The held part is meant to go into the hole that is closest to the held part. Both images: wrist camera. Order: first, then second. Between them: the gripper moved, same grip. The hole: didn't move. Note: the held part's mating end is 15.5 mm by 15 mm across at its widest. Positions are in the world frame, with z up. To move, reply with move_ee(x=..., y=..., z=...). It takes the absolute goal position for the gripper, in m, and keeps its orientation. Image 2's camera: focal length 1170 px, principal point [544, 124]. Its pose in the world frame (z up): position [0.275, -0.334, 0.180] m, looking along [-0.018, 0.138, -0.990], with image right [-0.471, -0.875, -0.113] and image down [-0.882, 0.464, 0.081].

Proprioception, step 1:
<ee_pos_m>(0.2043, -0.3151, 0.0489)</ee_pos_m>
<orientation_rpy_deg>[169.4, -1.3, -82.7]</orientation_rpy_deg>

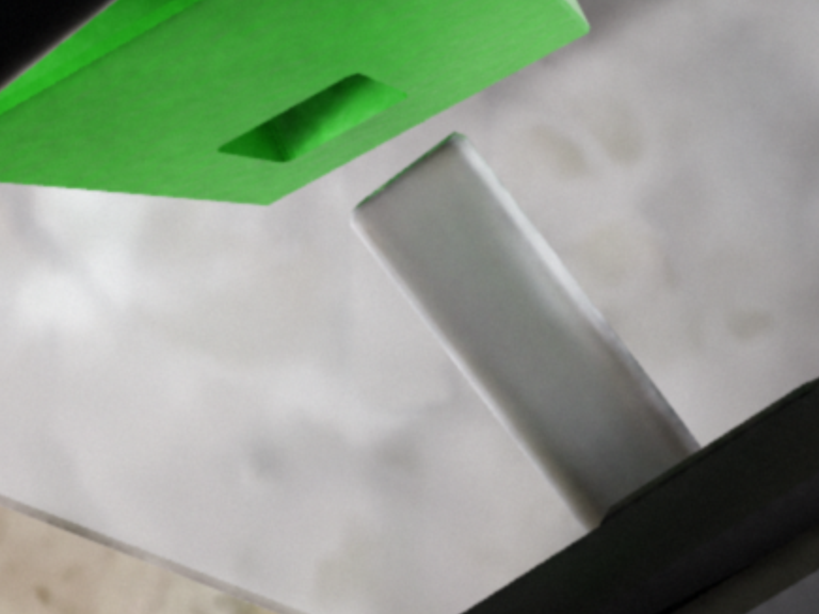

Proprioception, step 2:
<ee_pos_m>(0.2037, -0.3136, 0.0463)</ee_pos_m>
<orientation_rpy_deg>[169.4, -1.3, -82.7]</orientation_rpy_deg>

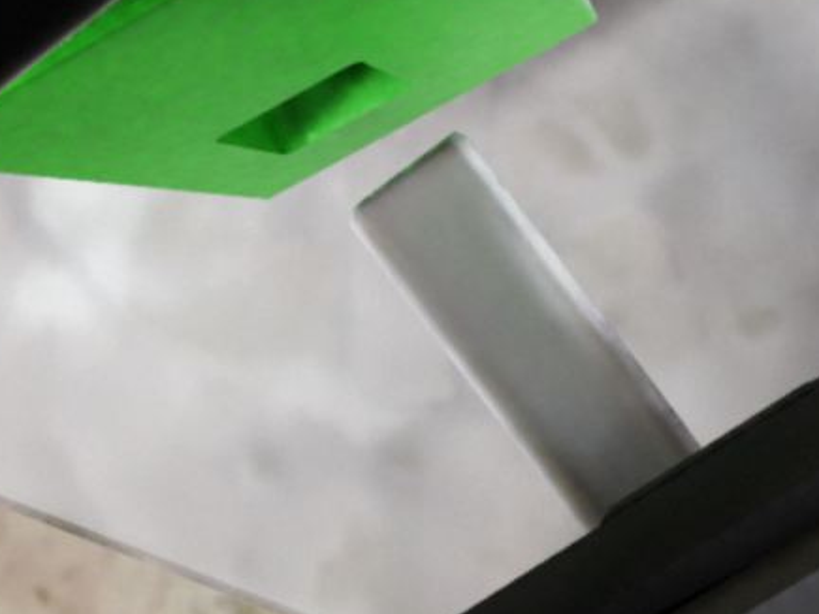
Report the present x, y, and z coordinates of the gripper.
(0.2037, -0.3136, 0.0463)
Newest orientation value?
[169.4, -1.3, -82.7]
